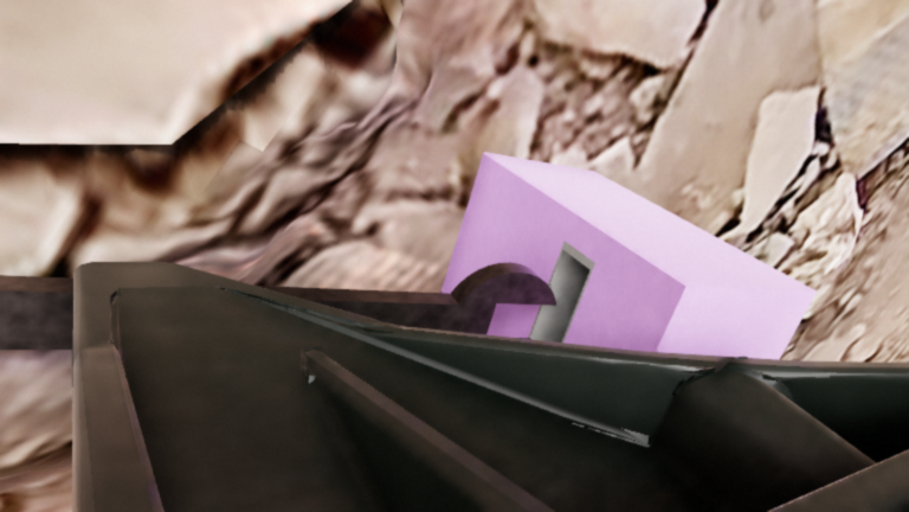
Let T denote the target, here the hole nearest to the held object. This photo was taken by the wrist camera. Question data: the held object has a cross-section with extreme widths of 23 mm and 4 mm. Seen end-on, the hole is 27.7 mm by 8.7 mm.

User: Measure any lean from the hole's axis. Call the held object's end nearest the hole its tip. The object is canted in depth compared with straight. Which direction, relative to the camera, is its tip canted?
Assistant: Toward the camera
